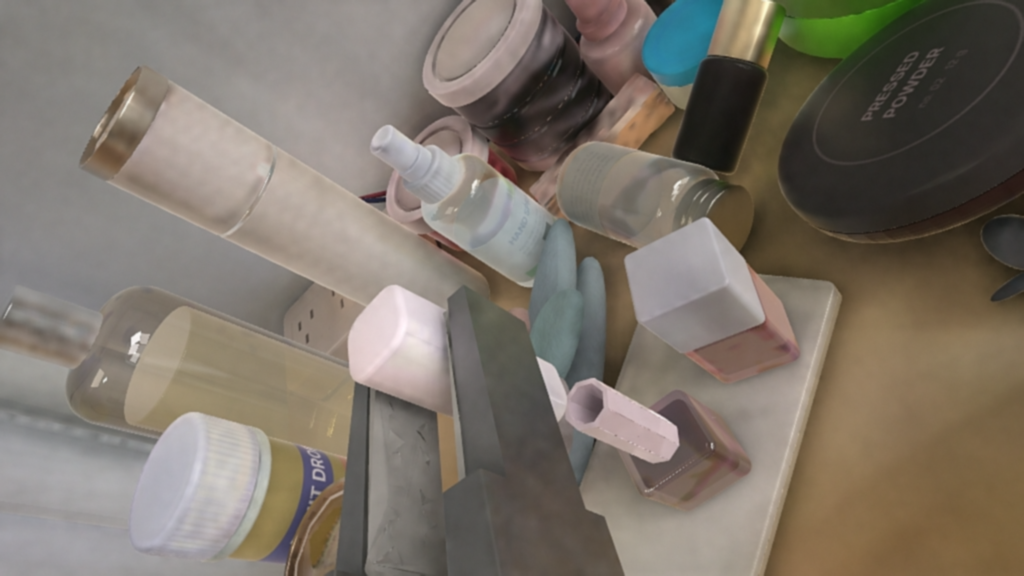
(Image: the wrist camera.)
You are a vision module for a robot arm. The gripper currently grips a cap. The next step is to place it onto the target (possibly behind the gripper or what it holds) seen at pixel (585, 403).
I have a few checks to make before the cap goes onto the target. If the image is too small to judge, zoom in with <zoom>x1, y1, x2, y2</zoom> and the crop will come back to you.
<zoom>300, 196, 680, 576</zoom>
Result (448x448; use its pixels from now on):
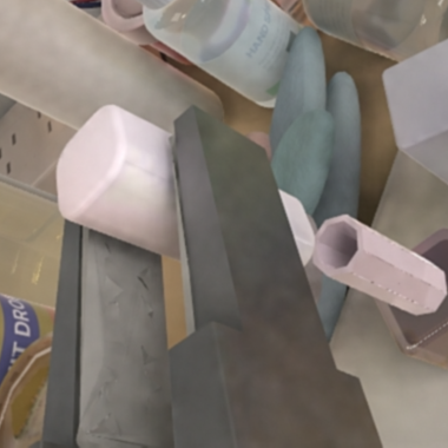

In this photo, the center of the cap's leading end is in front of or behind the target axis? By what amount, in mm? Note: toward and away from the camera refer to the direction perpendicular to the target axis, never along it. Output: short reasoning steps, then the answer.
Leading end at (278, 244), target at (337, 245)
Gap along the axis ≈ 27.6 mm
Pushed straight on, it lands at (358, 280)
Its miss has a component of 33.4 px toward the viewer
Scale that way ≈ 3.78 px/mm
Offset = 33.4 / 3.78 = 8.8 mm
Final answer: 8.8 mm in front

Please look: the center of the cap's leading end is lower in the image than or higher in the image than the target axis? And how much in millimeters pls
4.9 mm lower

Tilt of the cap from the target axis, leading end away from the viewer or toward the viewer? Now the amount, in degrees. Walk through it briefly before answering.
If it were straight, the cap would be seen about 42° from end-on
It's seen about 46° from end-on
Its back end leans 46 - 42 = 4° away from the viewer, so its leading end points toward the viewer
Final answer: 4° toward

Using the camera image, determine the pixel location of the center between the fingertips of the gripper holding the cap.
(163, 188)

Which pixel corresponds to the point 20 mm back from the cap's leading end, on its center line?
(200, 209)

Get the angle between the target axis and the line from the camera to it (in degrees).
38

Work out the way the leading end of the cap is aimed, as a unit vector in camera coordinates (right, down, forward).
[0.69, 0.41, 0.59]

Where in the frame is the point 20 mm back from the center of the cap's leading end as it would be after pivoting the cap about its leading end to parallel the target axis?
(205, 211)
